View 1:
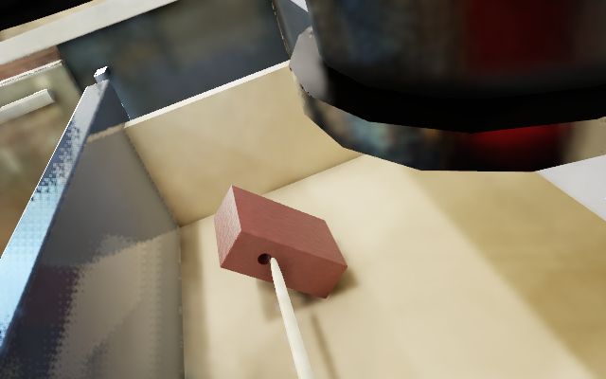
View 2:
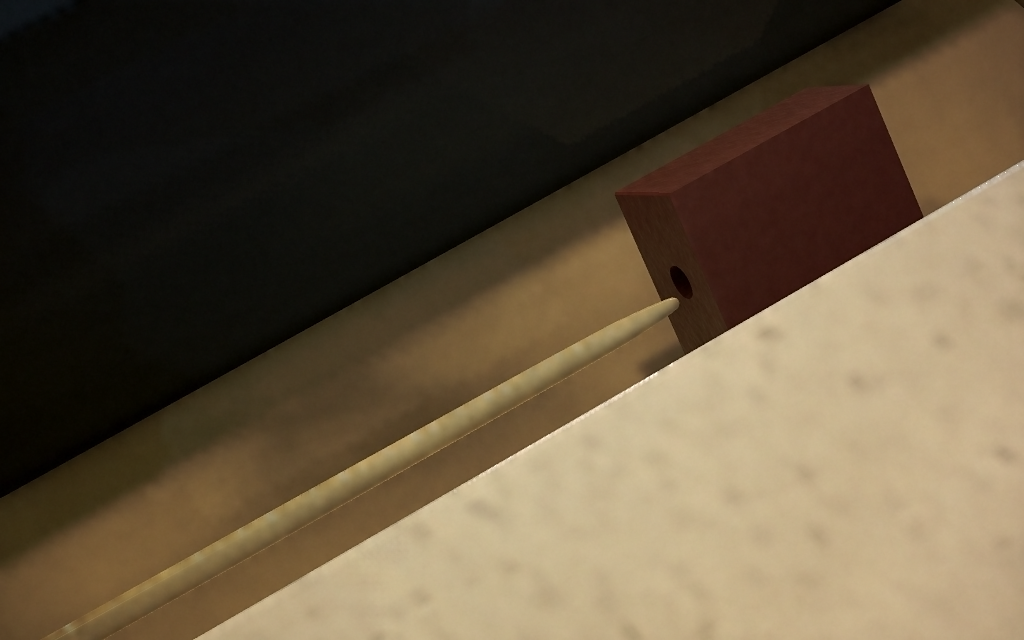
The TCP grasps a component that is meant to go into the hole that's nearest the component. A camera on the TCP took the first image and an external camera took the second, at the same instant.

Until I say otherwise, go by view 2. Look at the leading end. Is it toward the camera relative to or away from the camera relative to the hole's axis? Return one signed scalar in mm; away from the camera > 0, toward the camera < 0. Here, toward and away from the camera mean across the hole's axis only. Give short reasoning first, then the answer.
View 2: leading end at x=677, y=301, hole at x=681, y=282
View 1: leading end at x=272, y=258, hole at x=264, y=259
Let g be the gap along the axis, d the offset away from view 2's camera, and s the offset downward in view 2
s ≈ 3.1 mm
In view 2 it looks 2.6 mm out along the axis: 0.92 g + 0.39 d = 2.6
In view 1 it looks 1.1 mm out along the axis: 0.61 g + 0.72 d + 0.33 s = 1.1
Solving: g = 4.3 mm, d = -3.6 mm
So: -3.6
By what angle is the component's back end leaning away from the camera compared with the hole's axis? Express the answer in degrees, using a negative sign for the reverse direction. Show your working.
If it were straight, the component would be seen about 67° from end-on
It's seen about 67° from end-on
Its back end leans 67 - 67 = 0°
So: 0
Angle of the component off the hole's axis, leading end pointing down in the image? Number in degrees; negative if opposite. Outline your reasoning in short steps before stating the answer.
Leading end at x=677, y=301
50 mm back along its center line: x=480, y=411
If it were straight, that would be at x=481, y=412
The difference has a component of 1.5 px up in the image
At about 4.89 px/mm, that's 1.5 / 4.89 = 0.3 mm
Its back end leans asin(0.3 / 50) = 0° that way
So: 0
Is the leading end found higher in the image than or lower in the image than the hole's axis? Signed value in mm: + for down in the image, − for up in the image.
3.1
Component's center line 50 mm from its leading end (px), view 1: x=290, y=322
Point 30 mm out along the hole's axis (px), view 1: x=273, y=293
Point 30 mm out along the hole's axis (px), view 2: x=565, y=347
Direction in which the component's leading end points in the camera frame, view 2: [0.83, -0.45, 0.34]
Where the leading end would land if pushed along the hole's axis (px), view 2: x=694, y=291
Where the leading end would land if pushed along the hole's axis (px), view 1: x=271, y=254
